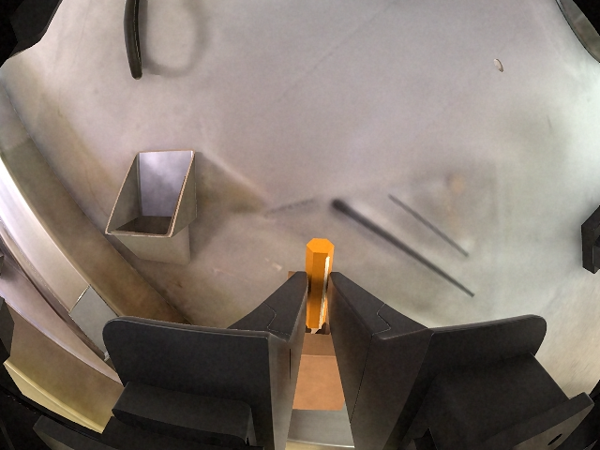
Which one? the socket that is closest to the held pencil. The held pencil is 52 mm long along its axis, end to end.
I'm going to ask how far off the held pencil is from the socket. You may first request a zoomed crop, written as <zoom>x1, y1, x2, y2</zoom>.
<zoom>240, 240, 370, 370</zoom>
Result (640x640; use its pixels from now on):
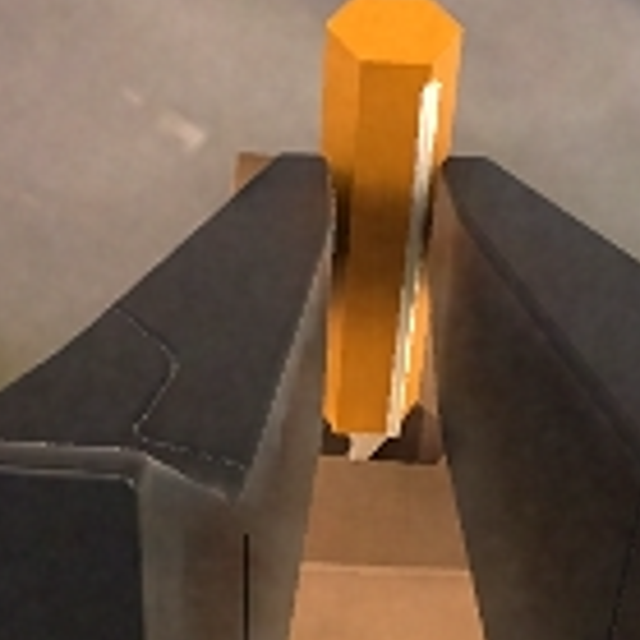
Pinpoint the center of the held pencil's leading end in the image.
(357, 461)
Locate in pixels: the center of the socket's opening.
(400, 434)
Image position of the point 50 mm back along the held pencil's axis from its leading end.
(392, 48)
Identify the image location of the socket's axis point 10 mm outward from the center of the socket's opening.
(411, 355)
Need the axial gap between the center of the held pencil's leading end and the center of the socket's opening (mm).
2.1 mm
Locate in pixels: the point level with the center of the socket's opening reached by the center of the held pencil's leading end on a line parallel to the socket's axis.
(354, 478)
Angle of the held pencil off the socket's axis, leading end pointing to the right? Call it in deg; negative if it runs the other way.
1
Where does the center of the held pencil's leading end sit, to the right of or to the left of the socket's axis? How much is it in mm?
left, 3.9 mm
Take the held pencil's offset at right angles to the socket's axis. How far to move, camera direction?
8.2 mm away from the camera.
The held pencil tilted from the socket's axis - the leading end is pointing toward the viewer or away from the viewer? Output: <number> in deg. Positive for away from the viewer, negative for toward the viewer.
16
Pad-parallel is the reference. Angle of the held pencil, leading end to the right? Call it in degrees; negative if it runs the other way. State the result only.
0
